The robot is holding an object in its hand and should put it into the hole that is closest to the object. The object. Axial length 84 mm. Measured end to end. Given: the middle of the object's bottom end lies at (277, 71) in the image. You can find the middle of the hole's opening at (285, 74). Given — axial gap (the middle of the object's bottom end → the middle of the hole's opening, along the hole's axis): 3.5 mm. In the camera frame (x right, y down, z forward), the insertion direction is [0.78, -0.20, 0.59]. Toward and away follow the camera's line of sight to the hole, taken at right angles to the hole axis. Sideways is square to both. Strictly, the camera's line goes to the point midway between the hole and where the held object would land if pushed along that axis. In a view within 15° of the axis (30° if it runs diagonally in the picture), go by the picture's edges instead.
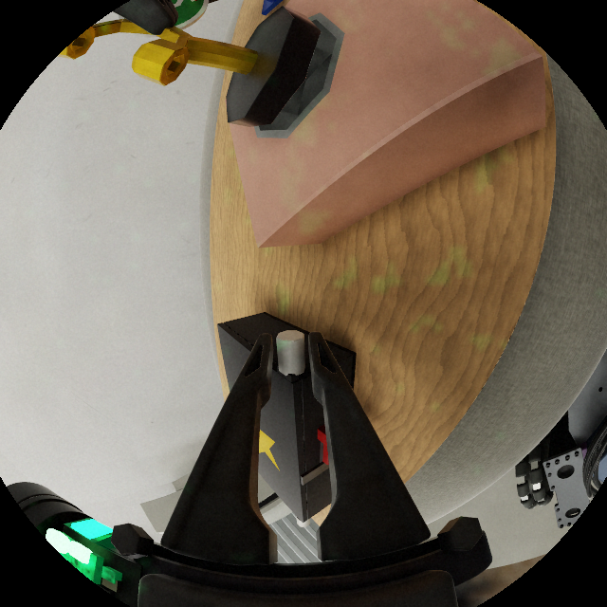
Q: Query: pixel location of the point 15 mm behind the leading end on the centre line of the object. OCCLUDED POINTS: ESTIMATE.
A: (237, 59)

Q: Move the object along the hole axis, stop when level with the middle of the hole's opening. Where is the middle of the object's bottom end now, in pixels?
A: (285, 73)

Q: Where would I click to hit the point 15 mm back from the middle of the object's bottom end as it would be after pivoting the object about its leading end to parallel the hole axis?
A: (238, 60)

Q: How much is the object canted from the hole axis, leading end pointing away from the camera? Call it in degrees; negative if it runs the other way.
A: -5

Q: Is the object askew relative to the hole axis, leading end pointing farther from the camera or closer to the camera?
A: closer

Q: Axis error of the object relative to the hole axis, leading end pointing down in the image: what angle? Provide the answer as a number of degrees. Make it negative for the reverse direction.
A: 1

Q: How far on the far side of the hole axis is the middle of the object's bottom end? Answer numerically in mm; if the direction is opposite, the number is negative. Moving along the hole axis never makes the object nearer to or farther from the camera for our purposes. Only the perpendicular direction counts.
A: 0.3
